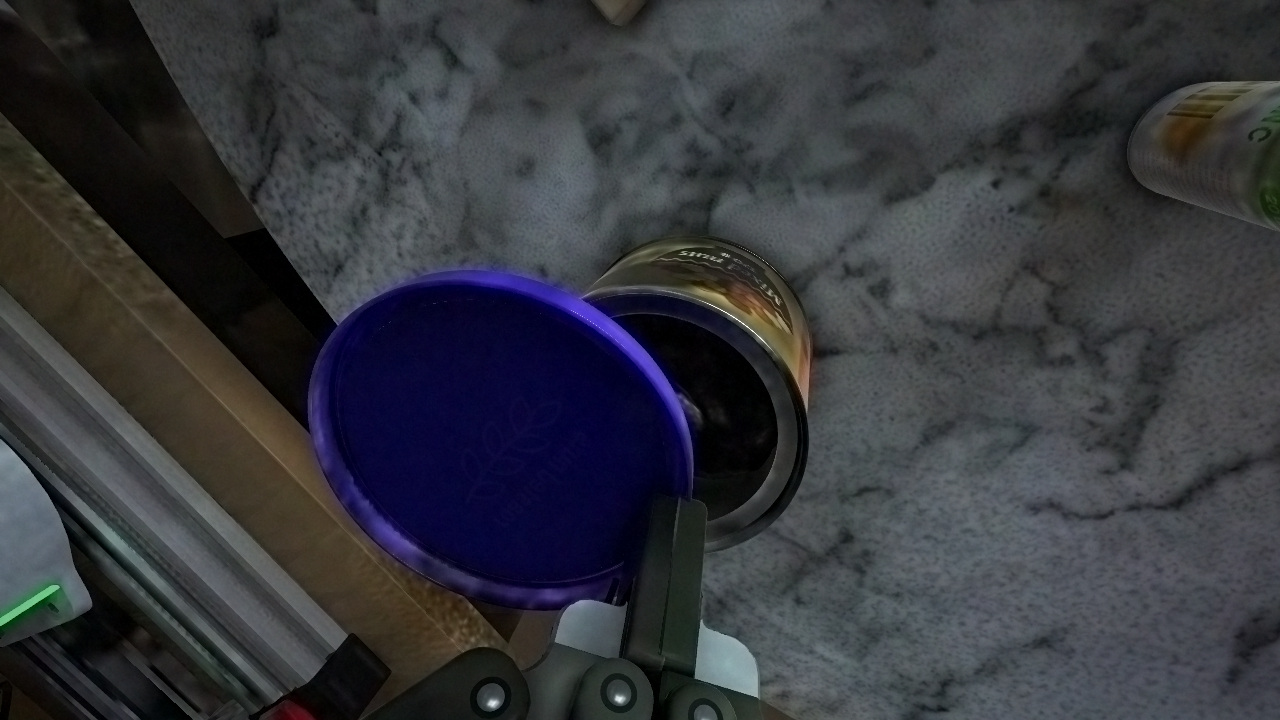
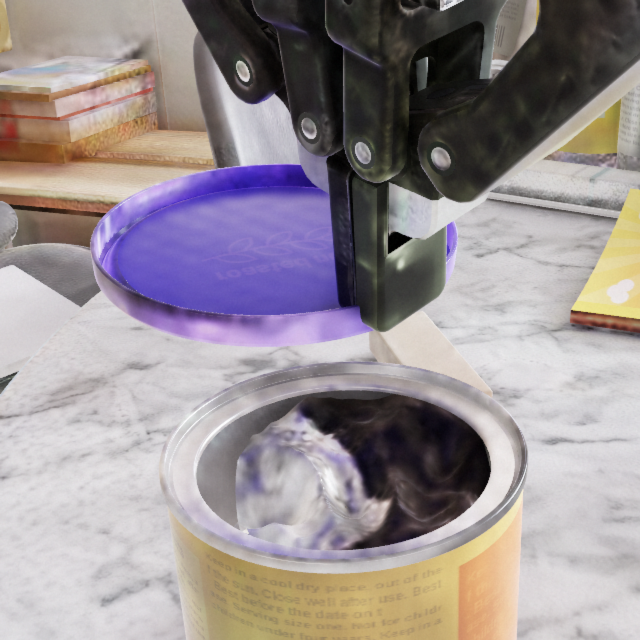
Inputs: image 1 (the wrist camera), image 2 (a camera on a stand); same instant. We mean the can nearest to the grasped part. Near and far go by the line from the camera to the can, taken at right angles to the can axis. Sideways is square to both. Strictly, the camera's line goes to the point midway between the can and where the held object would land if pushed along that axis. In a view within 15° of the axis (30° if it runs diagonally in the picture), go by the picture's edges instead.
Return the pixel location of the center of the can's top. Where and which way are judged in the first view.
(650, 435)
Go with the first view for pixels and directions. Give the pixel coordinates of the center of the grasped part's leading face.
(507, 447)
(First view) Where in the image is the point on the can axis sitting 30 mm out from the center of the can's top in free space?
(620, 498)
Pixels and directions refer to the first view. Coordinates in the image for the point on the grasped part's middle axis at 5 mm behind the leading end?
(499, 460)
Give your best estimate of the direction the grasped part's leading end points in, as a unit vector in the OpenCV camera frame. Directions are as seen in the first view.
[0.18, -0.45, 0.87]
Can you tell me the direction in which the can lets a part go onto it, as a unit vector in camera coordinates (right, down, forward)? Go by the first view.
[0.26, -0.40, 0.88]
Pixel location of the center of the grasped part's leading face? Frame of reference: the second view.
(276, 259)
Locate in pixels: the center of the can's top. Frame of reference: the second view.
(341, 443)
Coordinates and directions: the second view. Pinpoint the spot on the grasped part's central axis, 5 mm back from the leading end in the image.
(275, 240)
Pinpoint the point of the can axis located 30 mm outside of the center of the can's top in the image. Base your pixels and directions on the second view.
(335, 328)
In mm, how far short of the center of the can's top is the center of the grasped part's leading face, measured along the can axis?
37.6 mm
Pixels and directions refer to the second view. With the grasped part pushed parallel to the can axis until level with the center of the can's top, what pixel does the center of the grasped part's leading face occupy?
(286, 395)
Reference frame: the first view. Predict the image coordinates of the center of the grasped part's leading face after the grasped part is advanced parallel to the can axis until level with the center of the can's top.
(567, 378)
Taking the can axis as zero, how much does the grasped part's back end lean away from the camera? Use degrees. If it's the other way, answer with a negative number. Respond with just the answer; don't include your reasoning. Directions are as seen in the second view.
-5
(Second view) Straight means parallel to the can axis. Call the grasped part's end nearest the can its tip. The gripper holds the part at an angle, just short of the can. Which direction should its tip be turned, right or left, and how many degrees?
Right, 2 degrees
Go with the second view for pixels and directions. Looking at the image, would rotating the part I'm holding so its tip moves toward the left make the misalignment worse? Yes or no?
Yes
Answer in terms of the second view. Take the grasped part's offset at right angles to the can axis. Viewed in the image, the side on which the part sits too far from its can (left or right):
Left
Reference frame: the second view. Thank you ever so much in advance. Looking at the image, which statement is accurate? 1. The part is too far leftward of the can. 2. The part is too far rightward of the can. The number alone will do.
1
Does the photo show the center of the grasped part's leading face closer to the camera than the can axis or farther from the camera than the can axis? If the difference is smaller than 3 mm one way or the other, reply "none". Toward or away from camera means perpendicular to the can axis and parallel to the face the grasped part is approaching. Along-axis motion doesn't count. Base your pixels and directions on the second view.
farther
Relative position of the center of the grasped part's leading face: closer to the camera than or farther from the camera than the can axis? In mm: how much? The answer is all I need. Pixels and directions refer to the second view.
25.4 mm farther
